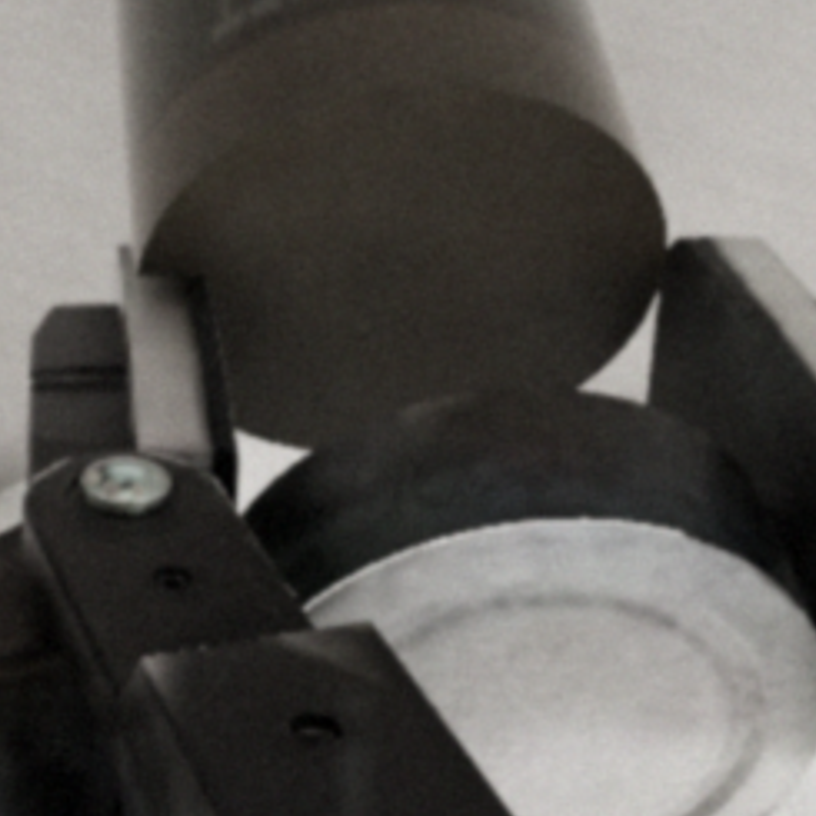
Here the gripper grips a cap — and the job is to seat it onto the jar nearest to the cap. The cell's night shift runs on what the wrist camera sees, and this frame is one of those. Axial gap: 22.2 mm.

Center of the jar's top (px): (398, 286)
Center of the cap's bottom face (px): (486, 598)
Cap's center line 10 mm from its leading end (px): (515, 711)
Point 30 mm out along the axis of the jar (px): (466, 620)
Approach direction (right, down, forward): [-0.04, -0.70, 0.72]
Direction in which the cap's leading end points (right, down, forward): [-0.04, -0.60, 0.80]
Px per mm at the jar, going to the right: 13.3
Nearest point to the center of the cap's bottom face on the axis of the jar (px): (447, 523)
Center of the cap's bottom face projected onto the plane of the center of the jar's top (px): (436, 363)
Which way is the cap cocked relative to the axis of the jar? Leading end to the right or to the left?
Left
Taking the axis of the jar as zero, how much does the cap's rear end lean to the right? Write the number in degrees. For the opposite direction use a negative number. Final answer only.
2
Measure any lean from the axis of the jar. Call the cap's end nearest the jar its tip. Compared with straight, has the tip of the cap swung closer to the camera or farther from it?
farther
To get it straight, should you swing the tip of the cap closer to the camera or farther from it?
closer
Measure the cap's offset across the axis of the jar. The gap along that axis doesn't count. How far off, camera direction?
9.7 mm too far from the camera.
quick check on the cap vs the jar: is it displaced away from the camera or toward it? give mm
away from the camera, 9.7 mm
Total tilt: 7°
